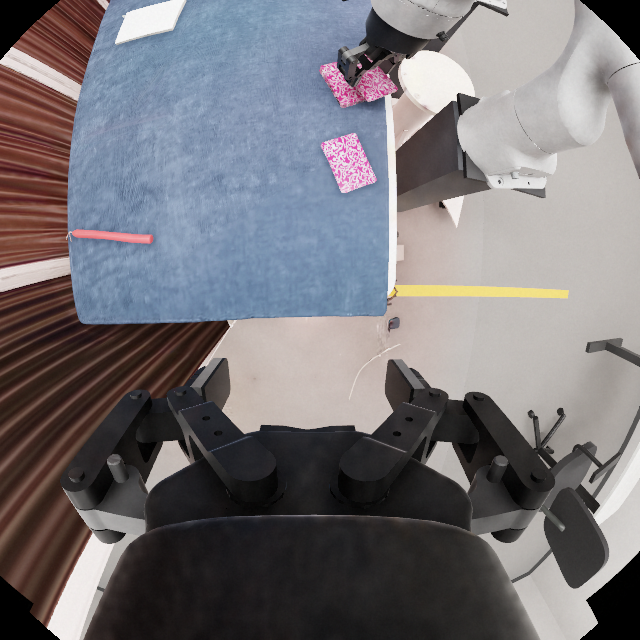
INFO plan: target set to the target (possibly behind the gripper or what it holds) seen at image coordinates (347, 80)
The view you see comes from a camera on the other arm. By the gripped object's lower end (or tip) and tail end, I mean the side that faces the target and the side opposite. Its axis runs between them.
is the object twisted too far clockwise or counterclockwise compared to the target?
counterclockwise

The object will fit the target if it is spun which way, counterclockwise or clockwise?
clockwise

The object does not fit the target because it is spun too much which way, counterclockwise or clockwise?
counterclockwise

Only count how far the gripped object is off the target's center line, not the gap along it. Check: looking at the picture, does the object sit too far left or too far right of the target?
Too far right

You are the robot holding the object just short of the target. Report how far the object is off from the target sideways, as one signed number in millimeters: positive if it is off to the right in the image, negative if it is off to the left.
+27.4 mm
